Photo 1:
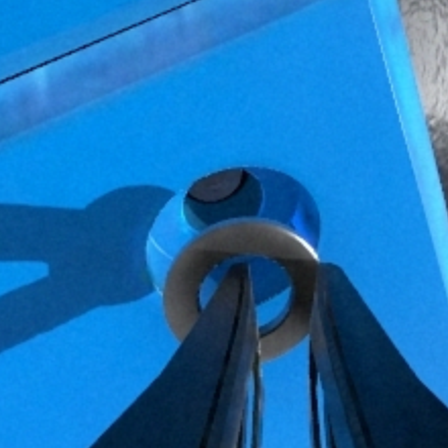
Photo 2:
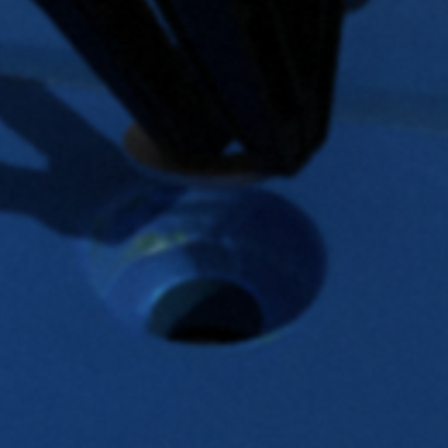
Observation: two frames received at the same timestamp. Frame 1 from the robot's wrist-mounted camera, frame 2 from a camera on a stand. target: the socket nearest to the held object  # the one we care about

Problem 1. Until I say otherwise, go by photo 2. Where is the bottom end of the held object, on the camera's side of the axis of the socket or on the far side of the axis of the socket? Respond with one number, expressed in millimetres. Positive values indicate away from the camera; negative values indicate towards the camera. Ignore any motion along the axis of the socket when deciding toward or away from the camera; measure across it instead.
6
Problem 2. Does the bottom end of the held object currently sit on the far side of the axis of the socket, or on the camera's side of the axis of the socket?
Far side
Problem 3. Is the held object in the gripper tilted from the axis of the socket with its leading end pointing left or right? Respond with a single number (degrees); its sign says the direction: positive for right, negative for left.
2
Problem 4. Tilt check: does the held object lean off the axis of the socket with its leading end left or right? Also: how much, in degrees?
2° right
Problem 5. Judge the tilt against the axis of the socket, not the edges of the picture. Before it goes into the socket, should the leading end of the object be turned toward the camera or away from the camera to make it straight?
away
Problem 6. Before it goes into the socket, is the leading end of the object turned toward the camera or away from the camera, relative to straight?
toward
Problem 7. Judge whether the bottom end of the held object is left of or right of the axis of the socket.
Right
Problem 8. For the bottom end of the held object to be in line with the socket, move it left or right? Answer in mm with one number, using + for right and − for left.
-1
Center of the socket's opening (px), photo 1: (236, 244)
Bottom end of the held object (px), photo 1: (245, 288)
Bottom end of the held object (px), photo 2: (216, 146)
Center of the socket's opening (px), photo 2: (208, 254)
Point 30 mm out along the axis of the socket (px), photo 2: (209, 106)
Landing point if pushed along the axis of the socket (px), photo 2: (215, 230)
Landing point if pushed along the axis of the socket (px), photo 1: (226, 226)
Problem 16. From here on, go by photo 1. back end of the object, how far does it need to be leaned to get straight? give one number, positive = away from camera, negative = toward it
+10°
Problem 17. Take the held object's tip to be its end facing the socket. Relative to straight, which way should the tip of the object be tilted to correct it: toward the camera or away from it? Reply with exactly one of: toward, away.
toward
